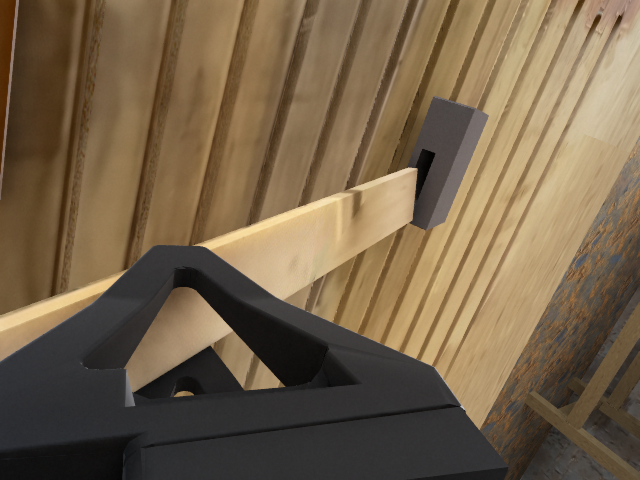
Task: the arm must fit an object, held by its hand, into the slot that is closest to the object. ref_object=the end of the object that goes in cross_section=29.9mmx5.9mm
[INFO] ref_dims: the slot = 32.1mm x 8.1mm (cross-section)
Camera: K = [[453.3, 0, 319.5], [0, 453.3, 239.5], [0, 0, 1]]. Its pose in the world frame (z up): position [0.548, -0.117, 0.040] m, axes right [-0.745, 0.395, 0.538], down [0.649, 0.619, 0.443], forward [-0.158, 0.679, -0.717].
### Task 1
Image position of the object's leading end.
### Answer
(410, 194)

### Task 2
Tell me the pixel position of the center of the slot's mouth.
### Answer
(418, 178)

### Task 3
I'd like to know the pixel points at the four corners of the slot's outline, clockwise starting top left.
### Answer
(422, 148), (435, 153), (414, 207), (402, 201)

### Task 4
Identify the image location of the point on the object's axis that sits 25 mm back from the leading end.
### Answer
(391, 203)

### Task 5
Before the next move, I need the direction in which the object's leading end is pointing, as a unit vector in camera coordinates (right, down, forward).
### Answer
[0.55, -0.27, 0.79]

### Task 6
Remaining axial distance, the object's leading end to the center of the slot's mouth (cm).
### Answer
0.39 cm

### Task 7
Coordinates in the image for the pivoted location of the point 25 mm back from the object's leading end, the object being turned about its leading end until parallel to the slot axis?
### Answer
(395, 197)

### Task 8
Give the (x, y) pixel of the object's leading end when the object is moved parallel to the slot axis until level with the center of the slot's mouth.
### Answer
(412, 193)

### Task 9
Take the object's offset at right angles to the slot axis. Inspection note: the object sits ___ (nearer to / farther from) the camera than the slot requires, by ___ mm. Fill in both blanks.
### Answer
Farther from, 4.5 mm

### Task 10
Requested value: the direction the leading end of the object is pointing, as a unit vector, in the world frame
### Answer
[-0.71, 0.59, -0.39]

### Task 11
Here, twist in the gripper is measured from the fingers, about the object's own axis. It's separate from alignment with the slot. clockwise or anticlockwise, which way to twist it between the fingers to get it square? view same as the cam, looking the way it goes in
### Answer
clockwise

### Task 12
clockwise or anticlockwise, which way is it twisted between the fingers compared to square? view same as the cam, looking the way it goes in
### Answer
anticlockwise

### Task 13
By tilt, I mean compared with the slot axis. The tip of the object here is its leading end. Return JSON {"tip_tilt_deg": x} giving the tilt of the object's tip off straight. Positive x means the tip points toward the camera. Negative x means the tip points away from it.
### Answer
{"tip_tilt_deg": 6}

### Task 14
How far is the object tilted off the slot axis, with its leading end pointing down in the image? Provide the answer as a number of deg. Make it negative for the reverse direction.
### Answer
-7

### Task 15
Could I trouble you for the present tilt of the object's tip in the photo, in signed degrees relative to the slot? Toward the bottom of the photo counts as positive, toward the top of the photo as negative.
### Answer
-7°

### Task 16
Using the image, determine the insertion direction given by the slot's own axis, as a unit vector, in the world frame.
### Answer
[-0.59, 0.69, -0.42]

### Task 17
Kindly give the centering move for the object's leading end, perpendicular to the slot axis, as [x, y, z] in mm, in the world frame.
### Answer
[-7.1, -6.3, -0.2]

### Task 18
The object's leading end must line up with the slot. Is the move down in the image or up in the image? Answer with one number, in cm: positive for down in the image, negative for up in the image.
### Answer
-0.84

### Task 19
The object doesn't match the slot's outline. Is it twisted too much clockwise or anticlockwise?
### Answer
anticlockwise

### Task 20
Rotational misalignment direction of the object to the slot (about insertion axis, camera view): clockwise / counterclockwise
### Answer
counterclockwise
